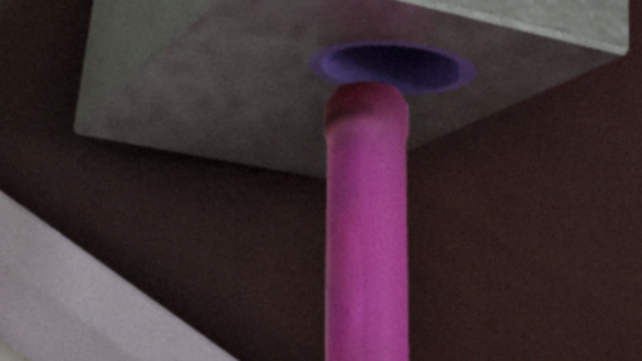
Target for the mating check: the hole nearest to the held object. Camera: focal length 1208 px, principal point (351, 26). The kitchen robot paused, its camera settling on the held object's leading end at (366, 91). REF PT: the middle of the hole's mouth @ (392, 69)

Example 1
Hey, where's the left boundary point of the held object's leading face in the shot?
(324, 91)

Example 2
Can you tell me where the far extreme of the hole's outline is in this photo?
(390, 91)

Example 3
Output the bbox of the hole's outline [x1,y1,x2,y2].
[321, 45, 462, 91]

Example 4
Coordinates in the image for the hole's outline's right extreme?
(463, 74)

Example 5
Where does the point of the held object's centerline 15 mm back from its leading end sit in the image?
(366, 252)

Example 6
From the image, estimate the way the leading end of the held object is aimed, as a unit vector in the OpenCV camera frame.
[0.00, -0.93, 0.36]

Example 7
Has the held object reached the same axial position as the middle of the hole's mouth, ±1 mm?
no

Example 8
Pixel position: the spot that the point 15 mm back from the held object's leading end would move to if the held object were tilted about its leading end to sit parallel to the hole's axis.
(355, 252)

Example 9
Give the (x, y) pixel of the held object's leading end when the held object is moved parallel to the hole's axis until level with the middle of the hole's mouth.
(368, 61)

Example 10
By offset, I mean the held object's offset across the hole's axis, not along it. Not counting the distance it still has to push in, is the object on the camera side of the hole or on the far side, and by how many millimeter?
On the camera side, 2 mm.

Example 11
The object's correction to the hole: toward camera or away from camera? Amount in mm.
Away from camera, 2 mm.

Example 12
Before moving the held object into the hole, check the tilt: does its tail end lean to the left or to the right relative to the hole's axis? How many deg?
right, 4°
